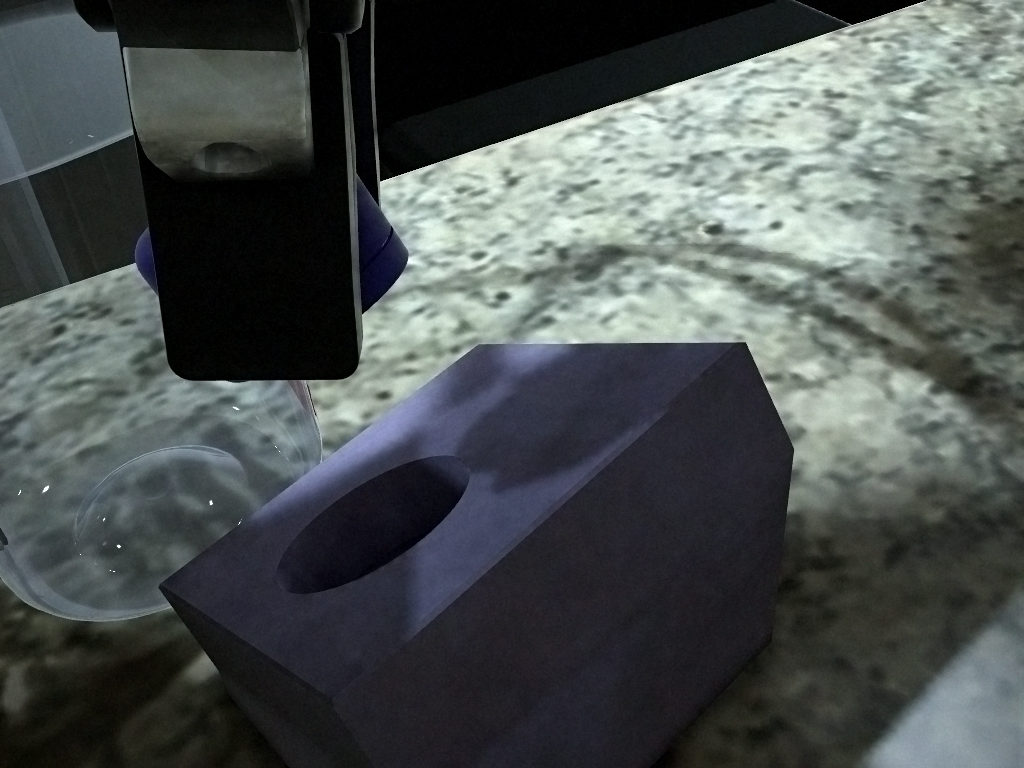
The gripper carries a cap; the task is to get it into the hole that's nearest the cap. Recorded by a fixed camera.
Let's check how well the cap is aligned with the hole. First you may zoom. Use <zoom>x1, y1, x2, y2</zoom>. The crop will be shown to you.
<zoom>180, 90, 800, 710</zoom>
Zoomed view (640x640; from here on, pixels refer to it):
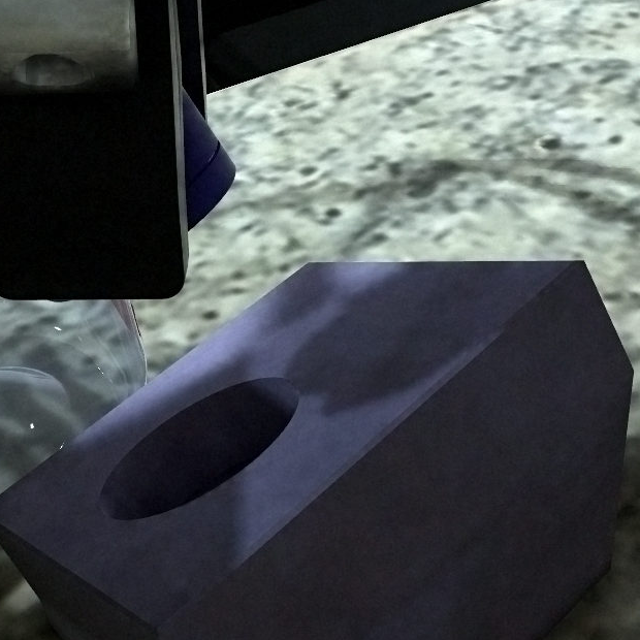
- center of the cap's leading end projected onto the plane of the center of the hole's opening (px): (259,428)
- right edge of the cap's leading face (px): (234,165)
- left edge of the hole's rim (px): (99,506)

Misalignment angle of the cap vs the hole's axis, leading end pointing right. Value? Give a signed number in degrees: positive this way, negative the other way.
5

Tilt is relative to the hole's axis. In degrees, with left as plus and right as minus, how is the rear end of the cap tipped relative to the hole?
+5°
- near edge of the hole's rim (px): (220,484)
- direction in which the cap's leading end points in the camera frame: [0.51, 0.77, 0.38]

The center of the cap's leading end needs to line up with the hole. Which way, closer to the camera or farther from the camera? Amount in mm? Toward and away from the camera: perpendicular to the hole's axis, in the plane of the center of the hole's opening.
6.9 mm farther

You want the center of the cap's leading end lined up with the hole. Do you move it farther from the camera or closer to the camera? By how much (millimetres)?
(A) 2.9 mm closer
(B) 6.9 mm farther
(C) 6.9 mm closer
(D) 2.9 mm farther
B
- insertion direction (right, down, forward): [0.45, 0.83, 0.32]

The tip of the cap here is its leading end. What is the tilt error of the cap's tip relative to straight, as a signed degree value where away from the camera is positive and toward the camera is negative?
+3°
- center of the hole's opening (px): (199,444)
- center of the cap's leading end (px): (140,230)
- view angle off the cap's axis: 76°
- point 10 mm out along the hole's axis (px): (163,387)
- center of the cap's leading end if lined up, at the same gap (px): (80,254)

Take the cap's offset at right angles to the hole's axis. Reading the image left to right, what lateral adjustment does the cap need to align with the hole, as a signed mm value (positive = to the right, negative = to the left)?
-8.2 mm

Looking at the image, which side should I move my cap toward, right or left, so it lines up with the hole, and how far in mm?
Left, 8.2 mm
